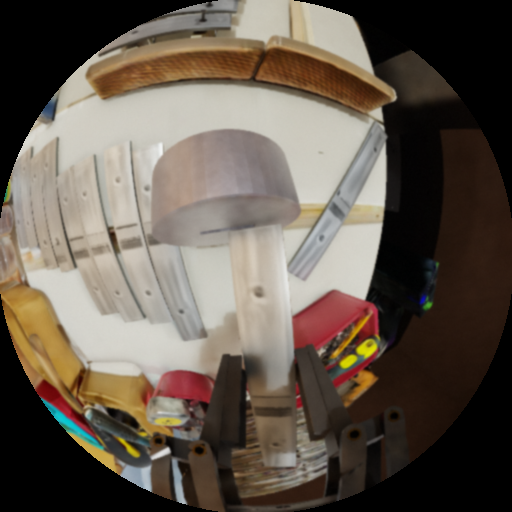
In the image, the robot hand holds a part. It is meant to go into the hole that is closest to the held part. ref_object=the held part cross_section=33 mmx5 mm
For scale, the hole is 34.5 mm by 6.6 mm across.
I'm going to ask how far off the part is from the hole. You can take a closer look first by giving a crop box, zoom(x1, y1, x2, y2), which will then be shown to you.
zoom(170, 160, 400, 390)
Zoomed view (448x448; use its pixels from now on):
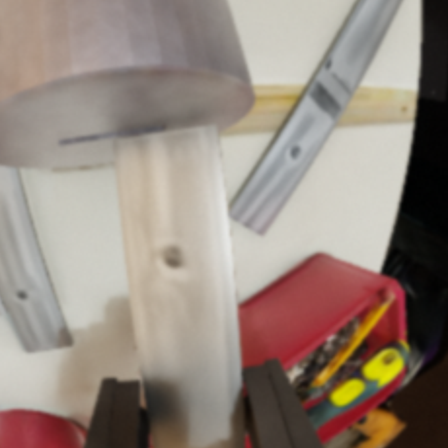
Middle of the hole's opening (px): [112, 134]
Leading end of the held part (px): [164, 133]
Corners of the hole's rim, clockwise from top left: [56, 140], [167, 124], [163, 130], [59, 145]
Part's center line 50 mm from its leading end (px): [182, 295]
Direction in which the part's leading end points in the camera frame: [-0.11, -0.99, 0.07]
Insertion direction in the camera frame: [-0.18, -0.98, 0.10]
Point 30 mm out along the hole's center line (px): [128, 230]
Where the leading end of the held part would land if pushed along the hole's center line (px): [162, 124]

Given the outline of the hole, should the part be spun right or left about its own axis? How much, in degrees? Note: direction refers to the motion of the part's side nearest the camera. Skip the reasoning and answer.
Right, 22 degrees

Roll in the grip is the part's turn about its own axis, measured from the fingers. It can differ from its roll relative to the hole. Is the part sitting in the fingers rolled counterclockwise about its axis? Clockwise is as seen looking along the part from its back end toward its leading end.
Yes

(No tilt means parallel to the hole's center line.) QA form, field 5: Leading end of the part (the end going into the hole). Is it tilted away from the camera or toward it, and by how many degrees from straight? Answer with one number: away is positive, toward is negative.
-2°

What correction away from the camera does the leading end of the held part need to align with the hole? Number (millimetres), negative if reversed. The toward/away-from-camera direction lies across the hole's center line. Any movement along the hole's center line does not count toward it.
1

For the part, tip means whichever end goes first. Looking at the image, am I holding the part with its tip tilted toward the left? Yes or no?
No
